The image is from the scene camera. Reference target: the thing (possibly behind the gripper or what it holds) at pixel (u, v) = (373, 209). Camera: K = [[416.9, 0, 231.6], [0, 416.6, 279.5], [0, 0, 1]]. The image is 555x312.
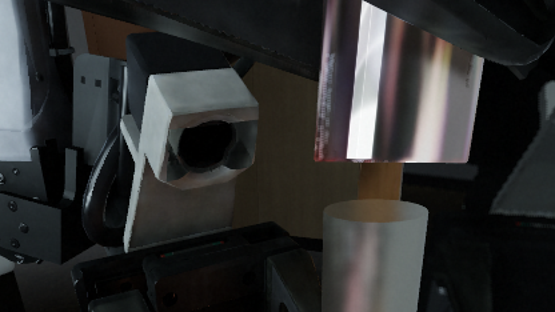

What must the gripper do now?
Swing the held part's top 8.1° toward the camera, pivoting on its leading end. Shift the held part 1.5 mm left and 6.1 mm away from the camera. Then slide it straight on.
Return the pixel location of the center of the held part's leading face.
(386, 162)
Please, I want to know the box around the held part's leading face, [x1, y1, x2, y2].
[314, 161, 467, 162]
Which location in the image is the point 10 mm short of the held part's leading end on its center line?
(393, 94)
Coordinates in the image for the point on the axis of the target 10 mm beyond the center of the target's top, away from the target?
(377, 152)
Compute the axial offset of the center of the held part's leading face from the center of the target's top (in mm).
9.1
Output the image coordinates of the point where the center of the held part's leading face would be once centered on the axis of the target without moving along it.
(377, 157)
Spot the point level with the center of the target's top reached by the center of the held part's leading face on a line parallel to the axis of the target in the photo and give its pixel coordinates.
(382, 218)
